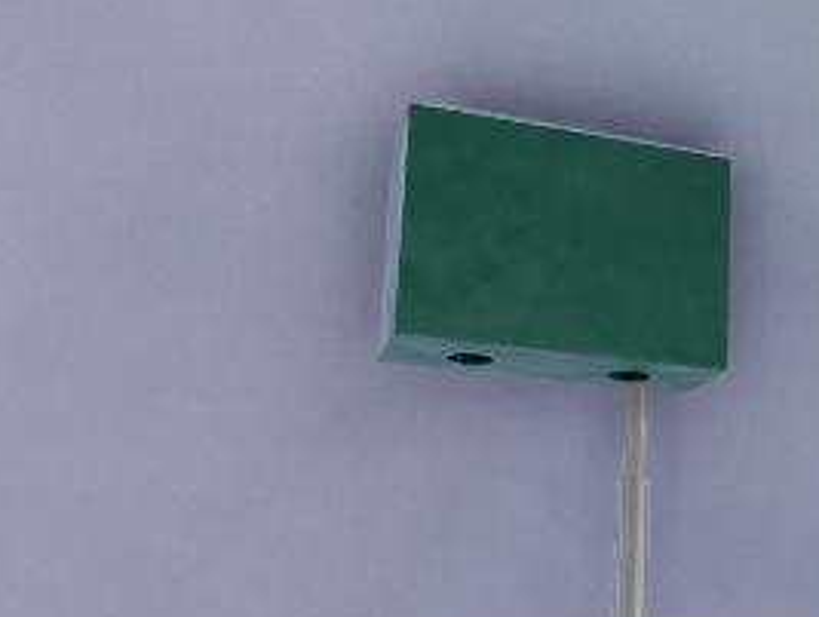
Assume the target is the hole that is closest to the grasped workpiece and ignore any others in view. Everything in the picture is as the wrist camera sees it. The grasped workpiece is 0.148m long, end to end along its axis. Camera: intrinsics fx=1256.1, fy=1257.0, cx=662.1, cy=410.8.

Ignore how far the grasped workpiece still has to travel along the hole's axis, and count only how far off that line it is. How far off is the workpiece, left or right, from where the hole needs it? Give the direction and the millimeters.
1.3 mm right

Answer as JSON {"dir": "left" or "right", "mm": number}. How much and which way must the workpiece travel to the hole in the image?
{"dir": "left", "mm": 1.3}

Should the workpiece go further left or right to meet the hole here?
left

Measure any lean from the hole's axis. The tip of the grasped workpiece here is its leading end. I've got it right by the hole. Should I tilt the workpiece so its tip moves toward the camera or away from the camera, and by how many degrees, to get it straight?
Tip toward the camera, 13°
